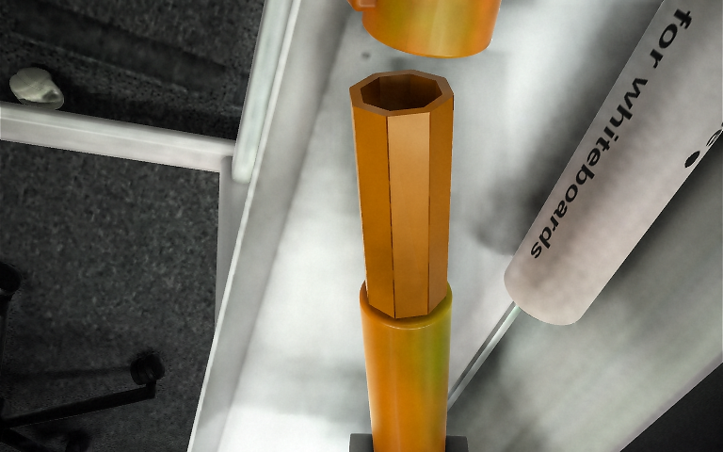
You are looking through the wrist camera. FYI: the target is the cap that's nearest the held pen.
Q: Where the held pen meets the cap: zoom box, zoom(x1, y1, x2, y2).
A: zoom(160, 0, 580, 420)
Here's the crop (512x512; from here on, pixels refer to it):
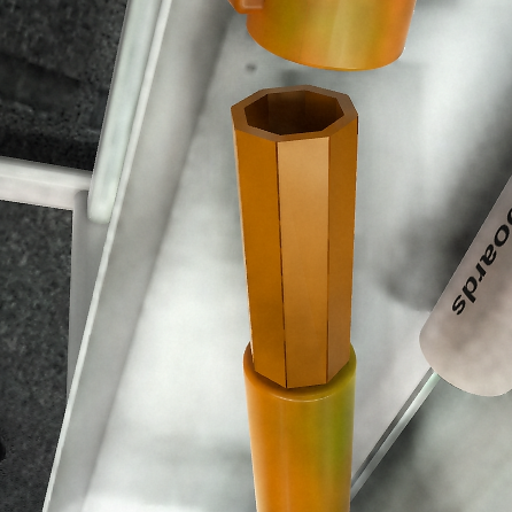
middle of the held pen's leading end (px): [293, 111]
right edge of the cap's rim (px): [396, 48]
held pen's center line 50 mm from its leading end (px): [300, 420]
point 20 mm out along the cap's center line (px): [292, 196]
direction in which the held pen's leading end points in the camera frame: [-0.06, -0.78, -0.62]
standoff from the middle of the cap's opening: 7.2 mm
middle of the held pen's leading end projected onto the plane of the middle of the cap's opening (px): [304, 46]
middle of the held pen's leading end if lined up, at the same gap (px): [311, 99]
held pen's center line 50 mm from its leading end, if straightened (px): [240, 405]
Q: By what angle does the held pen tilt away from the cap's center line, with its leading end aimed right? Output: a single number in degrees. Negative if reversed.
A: -11
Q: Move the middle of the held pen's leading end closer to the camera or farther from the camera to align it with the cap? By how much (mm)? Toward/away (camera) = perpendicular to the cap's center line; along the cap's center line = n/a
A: farther, 3.3 mm
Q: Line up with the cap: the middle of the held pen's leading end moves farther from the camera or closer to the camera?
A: farther
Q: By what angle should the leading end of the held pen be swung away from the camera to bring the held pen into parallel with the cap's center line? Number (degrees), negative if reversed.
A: -1
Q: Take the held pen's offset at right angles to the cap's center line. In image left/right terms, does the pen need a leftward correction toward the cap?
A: No
